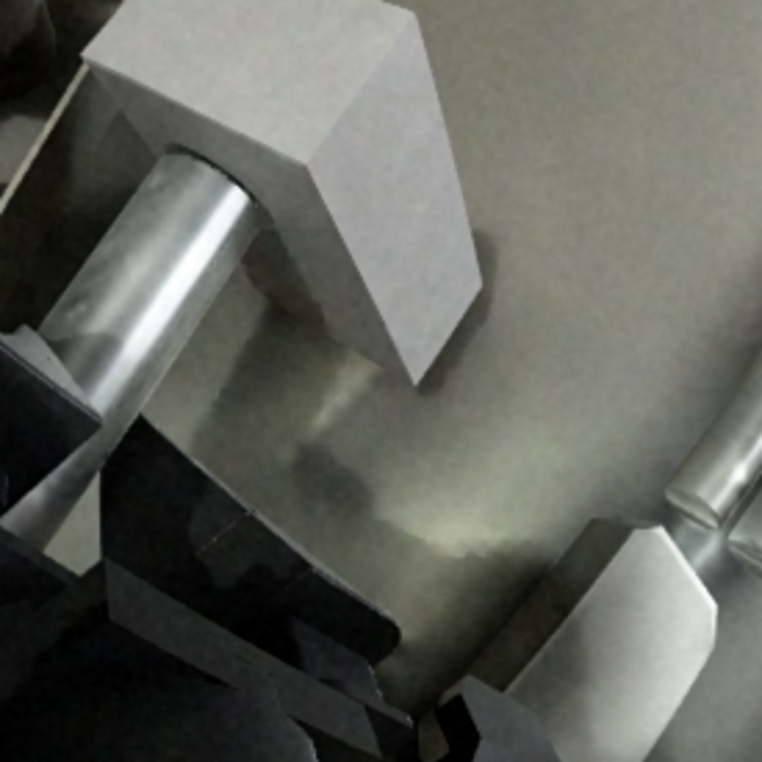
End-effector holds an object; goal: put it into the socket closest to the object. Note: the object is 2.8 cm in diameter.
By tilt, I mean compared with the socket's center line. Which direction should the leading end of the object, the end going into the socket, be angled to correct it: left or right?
right

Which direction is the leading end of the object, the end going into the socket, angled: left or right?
left

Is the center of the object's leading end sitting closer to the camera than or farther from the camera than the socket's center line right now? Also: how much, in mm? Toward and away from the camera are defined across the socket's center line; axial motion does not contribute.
Unclear from this view: probably between 12.0 mm closer and 0.0 mm. A closer look or another angle would help.

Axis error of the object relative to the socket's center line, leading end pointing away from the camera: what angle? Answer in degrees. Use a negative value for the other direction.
8

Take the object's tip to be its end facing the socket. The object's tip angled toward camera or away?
away
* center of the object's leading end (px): (212, 190)
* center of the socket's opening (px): (219, 186)
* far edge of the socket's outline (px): (210, 198)
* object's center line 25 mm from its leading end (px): (153, 276)
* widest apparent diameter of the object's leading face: 121 px
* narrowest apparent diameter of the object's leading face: 43 px
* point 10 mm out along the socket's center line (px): (193, 219)
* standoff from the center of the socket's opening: 2.4 mm
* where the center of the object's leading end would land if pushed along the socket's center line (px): (218, 182)
